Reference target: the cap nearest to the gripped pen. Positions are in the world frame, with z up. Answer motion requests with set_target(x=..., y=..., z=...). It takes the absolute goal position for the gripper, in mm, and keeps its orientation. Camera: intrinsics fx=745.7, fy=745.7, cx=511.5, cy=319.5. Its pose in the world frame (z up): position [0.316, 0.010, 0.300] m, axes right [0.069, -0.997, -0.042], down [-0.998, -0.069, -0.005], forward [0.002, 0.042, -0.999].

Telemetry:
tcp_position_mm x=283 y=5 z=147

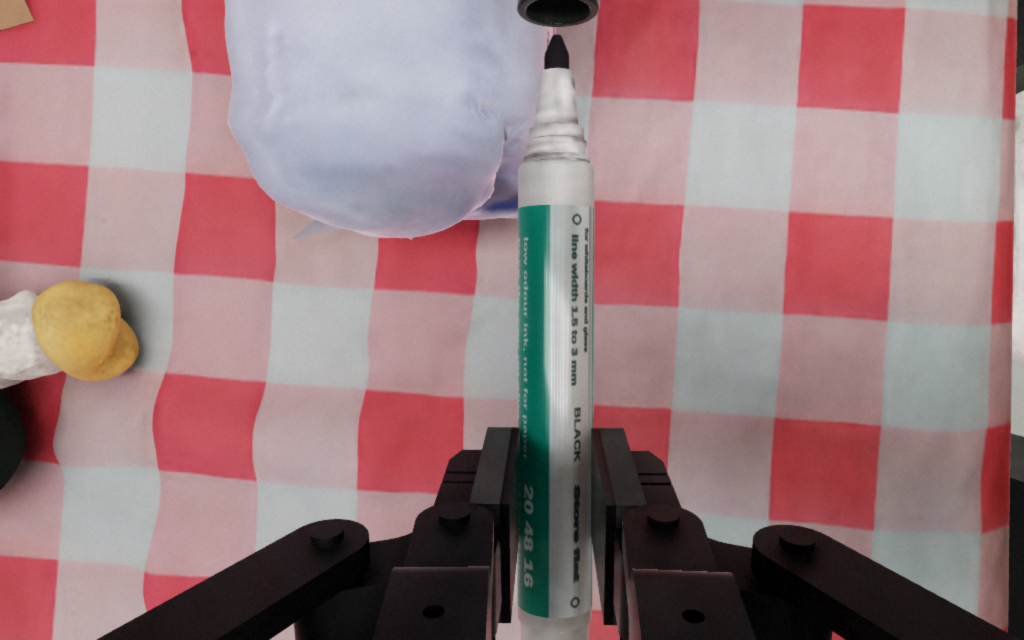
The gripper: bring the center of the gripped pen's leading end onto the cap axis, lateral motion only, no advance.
set_target(x=283, y=5, z=152)

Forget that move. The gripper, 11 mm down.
set_target(x=283, y=5, z=136)
